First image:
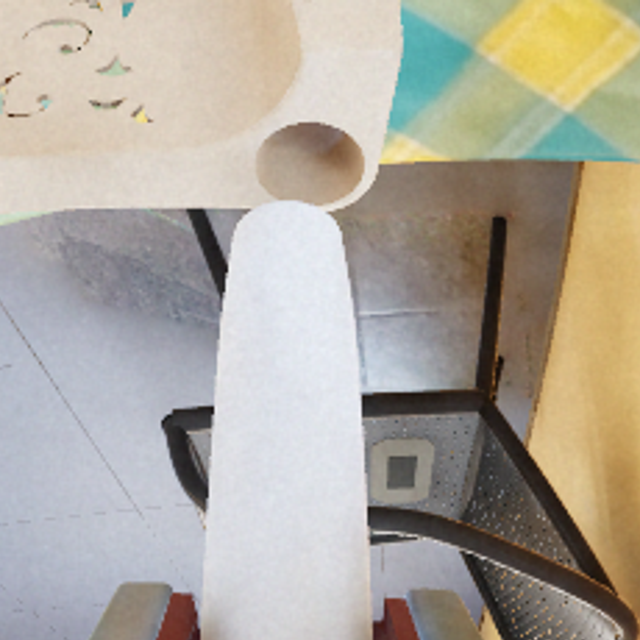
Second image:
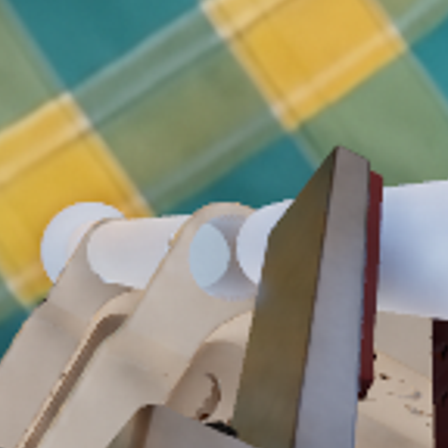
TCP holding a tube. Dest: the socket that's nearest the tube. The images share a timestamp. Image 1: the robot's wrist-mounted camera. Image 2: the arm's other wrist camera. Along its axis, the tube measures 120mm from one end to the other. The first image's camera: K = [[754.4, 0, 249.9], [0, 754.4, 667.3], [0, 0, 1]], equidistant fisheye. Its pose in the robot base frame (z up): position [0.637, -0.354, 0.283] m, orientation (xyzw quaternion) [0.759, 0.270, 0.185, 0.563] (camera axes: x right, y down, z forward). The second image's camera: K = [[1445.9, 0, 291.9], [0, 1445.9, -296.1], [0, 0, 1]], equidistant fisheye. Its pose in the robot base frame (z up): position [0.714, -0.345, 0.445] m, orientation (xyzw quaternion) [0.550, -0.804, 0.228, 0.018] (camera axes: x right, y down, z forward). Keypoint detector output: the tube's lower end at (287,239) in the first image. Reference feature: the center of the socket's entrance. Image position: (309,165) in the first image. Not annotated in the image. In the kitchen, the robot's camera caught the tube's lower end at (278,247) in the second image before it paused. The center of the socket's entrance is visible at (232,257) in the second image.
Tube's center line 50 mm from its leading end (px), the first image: (286,554)
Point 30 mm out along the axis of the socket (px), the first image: (316,299)
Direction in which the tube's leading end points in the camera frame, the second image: [-0.28, 0.34, 0.90]
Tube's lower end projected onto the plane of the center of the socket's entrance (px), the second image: (258,246)
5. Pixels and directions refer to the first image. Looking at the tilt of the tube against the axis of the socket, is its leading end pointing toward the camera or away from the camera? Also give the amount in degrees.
0°
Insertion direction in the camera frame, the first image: [0.02, -0.95, 0.30]
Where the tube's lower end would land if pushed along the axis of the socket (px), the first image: (286,185)
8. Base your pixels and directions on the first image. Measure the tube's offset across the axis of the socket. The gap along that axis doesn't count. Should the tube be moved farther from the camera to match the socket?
No
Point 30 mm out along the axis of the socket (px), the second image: (277,260)
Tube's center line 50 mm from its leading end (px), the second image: (375,249)
